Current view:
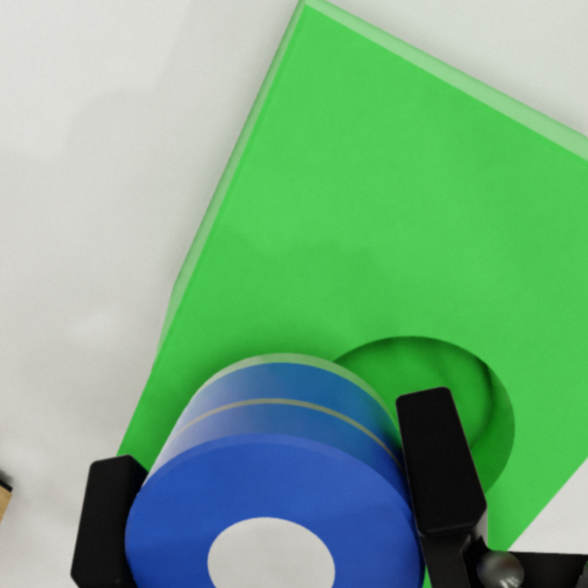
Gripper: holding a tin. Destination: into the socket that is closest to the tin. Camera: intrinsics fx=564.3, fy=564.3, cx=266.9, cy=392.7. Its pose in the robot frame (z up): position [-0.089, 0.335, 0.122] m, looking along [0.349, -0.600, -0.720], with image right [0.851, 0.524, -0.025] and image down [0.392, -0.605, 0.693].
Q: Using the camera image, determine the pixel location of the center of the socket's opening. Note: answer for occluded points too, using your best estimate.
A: (401, 439)
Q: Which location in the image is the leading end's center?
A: (287, 456)
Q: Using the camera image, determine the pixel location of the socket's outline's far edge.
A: (405, 527)
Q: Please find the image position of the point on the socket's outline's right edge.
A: (515, 431)
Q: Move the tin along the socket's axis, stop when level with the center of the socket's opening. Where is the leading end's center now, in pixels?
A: (293, 406)
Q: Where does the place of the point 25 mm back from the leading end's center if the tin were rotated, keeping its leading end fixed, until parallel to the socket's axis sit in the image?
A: (275, 556)
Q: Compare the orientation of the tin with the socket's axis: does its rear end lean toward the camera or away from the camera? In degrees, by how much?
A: away, 0.7 deg
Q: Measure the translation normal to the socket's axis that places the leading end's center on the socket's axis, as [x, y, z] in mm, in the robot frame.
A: [21.5, 7.0, 3.5]
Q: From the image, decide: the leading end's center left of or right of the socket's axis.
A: left
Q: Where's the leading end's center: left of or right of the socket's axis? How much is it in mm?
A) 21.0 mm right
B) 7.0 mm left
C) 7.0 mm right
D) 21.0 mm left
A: D
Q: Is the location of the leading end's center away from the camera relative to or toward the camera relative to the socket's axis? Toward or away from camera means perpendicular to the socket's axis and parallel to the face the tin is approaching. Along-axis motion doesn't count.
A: toward
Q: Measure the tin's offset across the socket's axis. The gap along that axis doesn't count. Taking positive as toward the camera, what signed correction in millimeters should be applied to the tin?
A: -9.2 mm
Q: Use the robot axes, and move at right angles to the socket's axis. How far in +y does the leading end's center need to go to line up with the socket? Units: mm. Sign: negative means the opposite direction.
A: 7.0
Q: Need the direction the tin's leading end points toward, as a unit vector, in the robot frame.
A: [0.24, -0.23, -0.94]
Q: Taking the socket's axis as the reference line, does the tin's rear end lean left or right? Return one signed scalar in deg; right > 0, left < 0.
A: -1.2
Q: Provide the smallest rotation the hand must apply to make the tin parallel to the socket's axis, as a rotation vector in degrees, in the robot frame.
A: [-1, 0, 0]
